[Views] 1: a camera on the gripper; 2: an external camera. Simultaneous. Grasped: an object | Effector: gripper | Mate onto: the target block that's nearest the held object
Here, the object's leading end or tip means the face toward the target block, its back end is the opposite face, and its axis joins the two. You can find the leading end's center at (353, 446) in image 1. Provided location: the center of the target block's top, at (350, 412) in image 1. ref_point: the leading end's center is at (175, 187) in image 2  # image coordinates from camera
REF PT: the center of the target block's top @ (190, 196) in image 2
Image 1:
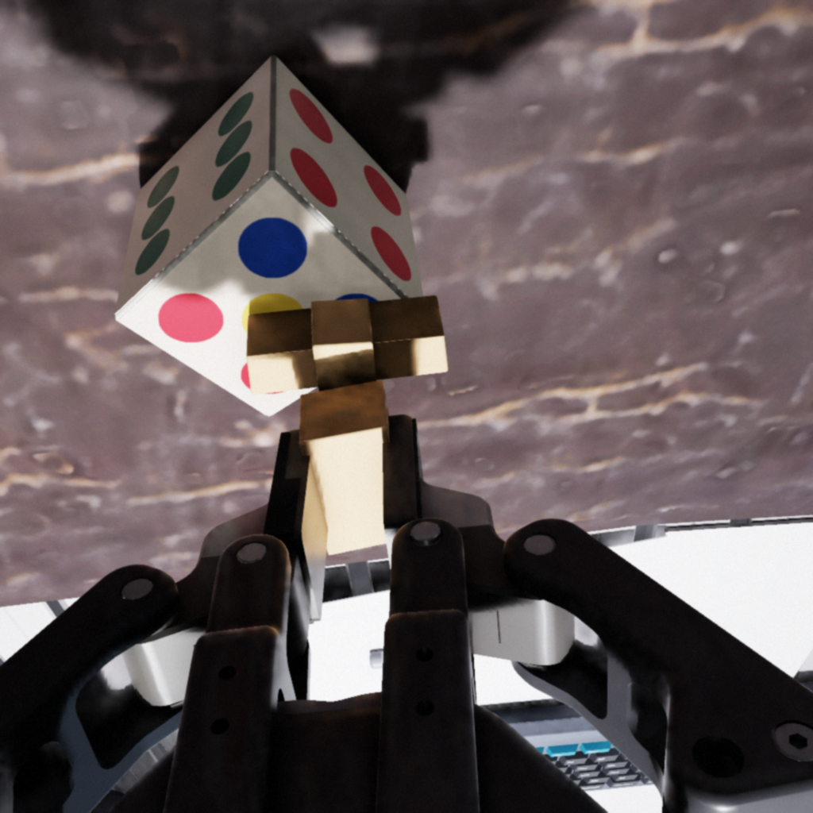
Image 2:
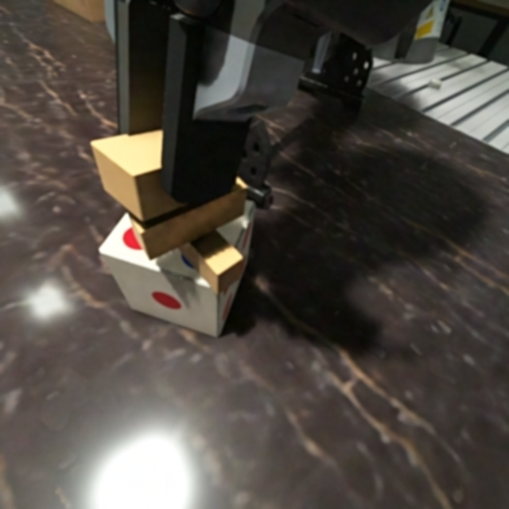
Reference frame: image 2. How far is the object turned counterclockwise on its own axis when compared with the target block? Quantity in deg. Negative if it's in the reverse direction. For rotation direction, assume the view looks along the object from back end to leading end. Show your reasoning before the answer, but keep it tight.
Across its leading end, its midline runs from (119, 206) to (220, 171)
Matched to the target block, that would run from (117, 204) to (222, 173)
So it's rolled about 4° counterclockwise
Answer: 4
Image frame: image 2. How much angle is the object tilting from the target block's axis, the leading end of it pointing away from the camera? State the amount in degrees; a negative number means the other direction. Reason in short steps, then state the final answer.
If it were straight, the object would be seen about 51° from end-on
It's seen about 54° from end-on
Its back end leans 54 - 51 = 3° away from the camera, so its leading end points toward the camera
Answer: -3
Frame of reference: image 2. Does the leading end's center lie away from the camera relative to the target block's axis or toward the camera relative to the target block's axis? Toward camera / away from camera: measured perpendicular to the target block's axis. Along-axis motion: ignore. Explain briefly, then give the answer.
Image 2: leading end at (175, 187), target block at (190, 196)
Image 1: leading end at (353, 446), target block at (350, 412)
Let g be the gap along the axis, d the offset away from image 2's camera, and s the offset to the right in image 2
s ≈ -4.4 mm
In image 2 it looks 3.0 mm out along the axis: 0.76 g + 0.65 d + 0.02 s = 3.0
In image 1 it looks 0.1 mm across the axis (right is positive): -0.92 d + 0.4 s = 0.1
Solving: g = 5.8 mm, d = -2.0 mm
Answer: toward
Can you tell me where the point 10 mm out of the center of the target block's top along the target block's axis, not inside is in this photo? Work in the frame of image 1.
(353, 446)
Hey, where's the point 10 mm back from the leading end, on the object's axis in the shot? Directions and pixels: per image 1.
(355, 479)
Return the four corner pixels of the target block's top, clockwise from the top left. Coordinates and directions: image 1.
(310, 346), (373, 340), (385, 469), (331, 475)
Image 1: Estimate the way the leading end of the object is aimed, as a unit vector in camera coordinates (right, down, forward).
[-0.08, -0.66, 0.74]
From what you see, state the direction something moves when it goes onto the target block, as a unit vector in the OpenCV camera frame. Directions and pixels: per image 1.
[-0.09, -0.72, 0.69]
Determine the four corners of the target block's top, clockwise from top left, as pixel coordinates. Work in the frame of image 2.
(122, 207), (228, 167), (249, 186), (140, 233)
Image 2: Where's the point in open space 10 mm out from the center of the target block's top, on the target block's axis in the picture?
(188, 171)
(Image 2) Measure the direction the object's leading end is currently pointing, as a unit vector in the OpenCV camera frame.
[-0.17, 0.65, 0.74]
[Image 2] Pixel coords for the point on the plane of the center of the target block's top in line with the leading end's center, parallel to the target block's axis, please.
(177, 200)
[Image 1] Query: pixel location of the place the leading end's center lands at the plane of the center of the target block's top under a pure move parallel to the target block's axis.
(352, 427)
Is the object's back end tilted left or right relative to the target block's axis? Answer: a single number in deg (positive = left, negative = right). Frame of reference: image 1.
1
